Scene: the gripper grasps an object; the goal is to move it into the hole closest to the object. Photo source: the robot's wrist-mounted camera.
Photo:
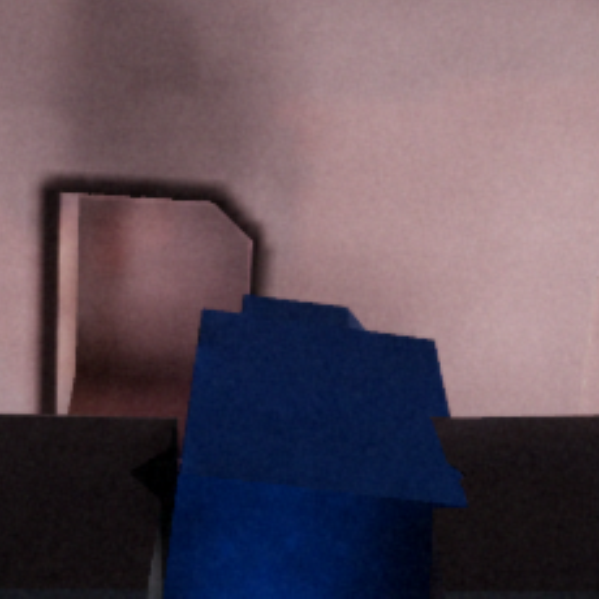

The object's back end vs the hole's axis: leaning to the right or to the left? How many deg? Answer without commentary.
1 deg left
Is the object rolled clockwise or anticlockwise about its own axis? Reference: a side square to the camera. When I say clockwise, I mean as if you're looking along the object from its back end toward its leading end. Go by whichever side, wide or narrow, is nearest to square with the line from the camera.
Clockwise
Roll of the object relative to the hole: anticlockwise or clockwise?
Clockwise
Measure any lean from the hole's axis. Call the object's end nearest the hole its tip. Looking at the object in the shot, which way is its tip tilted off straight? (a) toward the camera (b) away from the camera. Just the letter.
b
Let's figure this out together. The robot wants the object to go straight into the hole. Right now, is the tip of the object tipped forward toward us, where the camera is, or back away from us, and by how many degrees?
Back away from us, 10 degrees.
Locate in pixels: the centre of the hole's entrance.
(151, 348)
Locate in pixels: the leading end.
(294, 447)
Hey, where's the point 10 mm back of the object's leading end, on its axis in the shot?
(292, 540)
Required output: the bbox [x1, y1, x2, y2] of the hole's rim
[53, 196, 251, 491]
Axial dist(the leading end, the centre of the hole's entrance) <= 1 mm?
No
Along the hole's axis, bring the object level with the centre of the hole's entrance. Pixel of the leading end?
(296, 349)
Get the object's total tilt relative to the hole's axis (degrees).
10
